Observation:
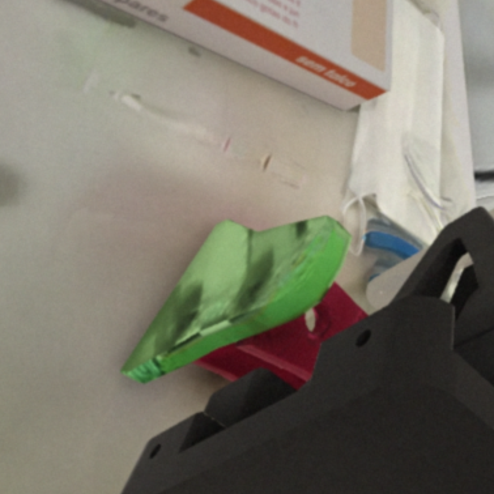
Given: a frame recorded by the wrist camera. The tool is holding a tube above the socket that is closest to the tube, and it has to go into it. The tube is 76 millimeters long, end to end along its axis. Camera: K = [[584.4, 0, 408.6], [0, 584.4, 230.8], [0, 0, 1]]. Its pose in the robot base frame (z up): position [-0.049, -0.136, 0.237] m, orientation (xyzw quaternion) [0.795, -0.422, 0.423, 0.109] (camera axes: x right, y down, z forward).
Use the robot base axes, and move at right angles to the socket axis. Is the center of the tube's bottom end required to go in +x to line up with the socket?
Yes
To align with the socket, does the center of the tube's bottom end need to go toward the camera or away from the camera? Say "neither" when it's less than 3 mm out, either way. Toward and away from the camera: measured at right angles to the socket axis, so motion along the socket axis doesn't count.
Away
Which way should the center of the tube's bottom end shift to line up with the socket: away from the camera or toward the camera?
Away
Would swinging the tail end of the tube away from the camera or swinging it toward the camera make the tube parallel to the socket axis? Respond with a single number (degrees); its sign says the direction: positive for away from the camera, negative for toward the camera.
-6
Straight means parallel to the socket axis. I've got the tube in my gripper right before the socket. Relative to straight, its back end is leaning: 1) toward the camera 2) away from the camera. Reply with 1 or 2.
2
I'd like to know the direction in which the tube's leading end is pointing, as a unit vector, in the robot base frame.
[-0.28, -0.11, -0.95]
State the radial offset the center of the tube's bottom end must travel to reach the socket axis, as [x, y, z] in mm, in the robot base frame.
[3.4, -9.6, 0.0]
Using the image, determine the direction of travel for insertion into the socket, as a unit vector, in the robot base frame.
[0.00, 0.00, -1.00]
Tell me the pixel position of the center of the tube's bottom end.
(370, 299)
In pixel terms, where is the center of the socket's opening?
(318, 316)
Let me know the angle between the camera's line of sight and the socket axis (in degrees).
42
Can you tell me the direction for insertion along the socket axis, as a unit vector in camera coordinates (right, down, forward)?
[-0.76, 0.18, 0.62]
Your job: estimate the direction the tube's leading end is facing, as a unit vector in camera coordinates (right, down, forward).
[-0.75, 0.46, 0.48]
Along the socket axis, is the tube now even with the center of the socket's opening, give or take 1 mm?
No
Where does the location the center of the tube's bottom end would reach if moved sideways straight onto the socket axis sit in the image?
(391, 306)
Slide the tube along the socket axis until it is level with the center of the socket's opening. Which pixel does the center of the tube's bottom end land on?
(298, 310)
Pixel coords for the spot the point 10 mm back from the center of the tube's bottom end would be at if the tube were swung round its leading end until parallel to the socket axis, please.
(393, 295)
